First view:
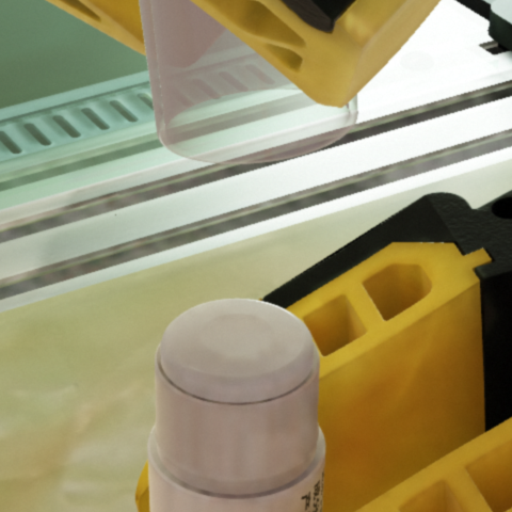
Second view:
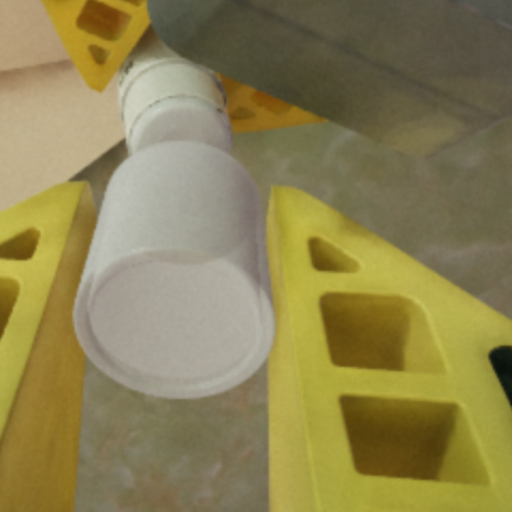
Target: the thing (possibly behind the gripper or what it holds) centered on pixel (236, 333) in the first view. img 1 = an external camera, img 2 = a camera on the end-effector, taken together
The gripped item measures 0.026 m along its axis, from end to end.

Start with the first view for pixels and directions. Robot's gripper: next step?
Swing the gripped item's rear end 5° to the right and 6° toward the viewer, pivoting on its leading end. Move the gripped item 3 mm to the left and 6 mm toward the viewer. Then push it straight on.

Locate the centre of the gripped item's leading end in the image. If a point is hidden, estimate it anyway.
[257, 124]

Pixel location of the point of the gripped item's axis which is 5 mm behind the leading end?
[253, 86]

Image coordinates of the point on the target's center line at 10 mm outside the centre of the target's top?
[235, 270]

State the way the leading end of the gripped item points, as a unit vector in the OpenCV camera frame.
[0.11, 0.82, 0.56]

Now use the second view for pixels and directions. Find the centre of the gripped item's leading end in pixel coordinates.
[182, 207]

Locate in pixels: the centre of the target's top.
[181, 150]

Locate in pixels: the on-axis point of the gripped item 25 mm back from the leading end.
[173, 321]

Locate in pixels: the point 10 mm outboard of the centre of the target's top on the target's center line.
[185, 177]

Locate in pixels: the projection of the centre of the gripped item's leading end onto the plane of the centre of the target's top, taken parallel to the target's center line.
[170, 124]

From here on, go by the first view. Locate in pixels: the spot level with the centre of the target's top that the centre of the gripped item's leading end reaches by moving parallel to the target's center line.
[257, 310]

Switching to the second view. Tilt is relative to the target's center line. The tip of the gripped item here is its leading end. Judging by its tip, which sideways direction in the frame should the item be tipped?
Left

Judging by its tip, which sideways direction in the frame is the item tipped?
Right

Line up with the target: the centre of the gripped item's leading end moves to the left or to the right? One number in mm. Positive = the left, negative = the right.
-1

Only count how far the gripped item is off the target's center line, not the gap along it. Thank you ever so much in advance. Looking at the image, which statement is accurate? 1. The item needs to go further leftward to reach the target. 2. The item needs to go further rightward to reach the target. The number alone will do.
2
